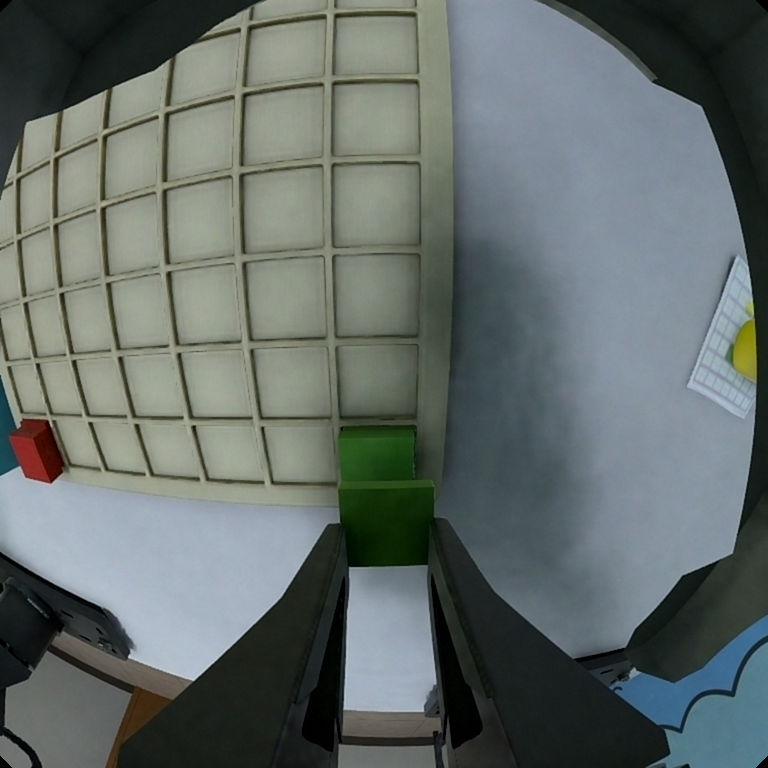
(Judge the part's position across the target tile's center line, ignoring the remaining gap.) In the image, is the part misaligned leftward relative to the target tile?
No
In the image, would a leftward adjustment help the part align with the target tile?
Yes
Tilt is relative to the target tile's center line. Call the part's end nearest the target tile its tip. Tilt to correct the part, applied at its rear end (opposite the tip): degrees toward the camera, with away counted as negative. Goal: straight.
-14°
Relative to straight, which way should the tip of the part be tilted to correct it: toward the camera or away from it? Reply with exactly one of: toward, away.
toward
